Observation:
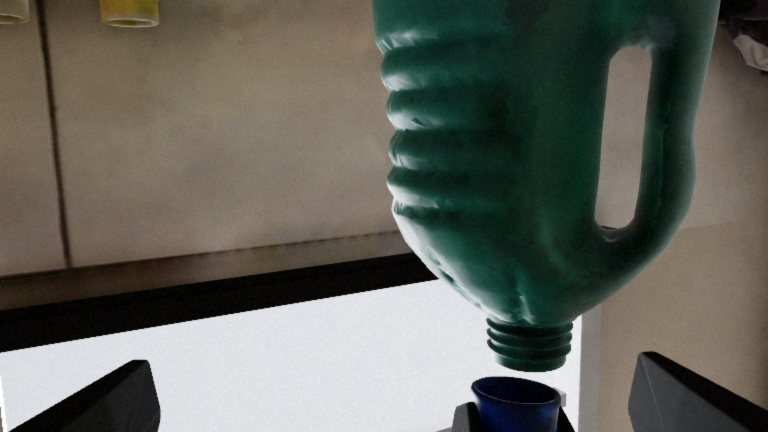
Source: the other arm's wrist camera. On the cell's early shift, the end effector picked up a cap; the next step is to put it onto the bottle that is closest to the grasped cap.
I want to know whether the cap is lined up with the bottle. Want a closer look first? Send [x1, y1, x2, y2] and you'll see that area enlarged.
[420, 272, 580, 432]
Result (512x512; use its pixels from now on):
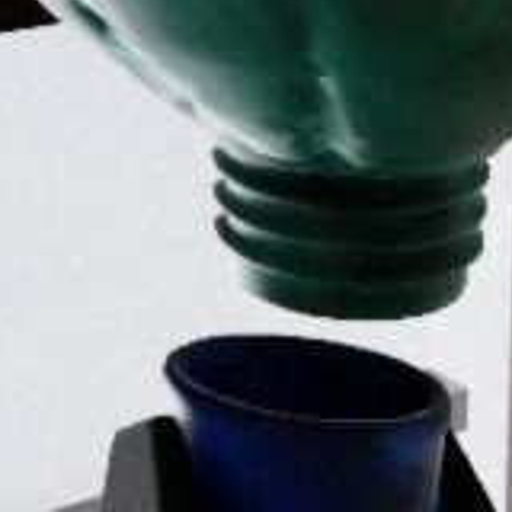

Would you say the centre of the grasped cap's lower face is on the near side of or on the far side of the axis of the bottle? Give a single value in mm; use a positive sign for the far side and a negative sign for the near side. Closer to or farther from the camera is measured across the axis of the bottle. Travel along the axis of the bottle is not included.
7

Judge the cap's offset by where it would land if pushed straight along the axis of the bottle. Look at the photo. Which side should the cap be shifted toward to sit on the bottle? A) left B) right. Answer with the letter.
B

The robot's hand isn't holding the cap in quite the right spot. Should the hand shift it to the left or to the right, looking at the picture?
It should shift it to the right.

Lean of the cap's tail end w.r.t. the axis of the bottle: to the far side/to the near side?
Near side

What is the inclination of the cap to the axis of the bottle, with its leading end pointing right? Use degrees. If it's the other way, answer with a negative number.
3.2

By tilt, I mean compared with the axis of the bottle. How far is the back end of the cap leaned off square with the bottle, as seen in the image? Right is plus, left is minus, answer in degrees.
-3.2°
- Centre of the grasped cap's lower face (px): (305, 375)
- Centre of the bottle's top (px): (346, 275)
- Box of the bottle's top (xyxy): [227, 232, 468, 323]
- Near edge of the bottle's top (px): (346, 322)
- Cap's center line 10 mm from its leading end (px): (299, 456)
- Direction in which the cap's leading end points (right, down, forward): [0.07, -1.00, -0.04]
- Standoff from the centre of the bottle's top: 16 mm
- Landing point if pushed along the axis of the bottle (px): (307, 249)
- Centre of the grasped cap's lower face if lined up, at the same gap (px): (343, 405)
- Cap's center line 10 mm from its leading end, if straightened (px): (304, 452)
